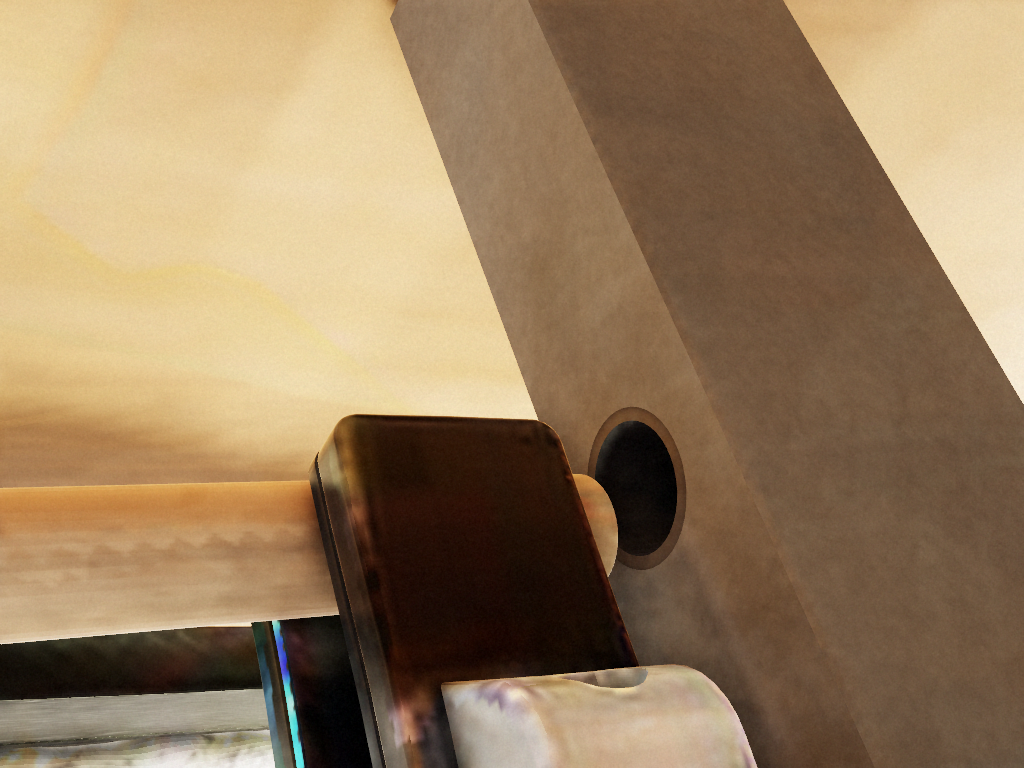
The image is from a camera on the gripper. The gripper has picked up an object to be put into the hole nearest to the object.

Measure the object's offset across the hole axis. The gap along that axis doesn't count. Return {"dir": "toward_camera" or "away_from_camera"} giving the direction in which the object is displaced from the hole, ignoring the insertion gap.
{"dir": "away_from_camera"}

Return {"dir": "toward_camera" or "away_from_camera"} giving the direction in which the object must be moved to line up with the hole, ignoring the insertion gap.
{"dir": "toward_camera"}

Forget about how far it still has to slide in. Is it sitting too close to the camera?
No

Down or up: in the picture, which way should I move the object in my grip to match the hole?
up

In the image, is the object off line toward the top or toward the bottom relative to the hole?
Toward the bottom

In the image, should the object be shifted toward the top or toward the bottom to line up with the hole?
Toward the top

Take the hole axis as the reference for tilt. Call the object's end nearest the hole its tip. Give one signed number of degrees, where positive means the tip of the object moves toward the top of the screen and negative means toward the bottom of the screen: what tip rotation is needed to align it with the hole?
2
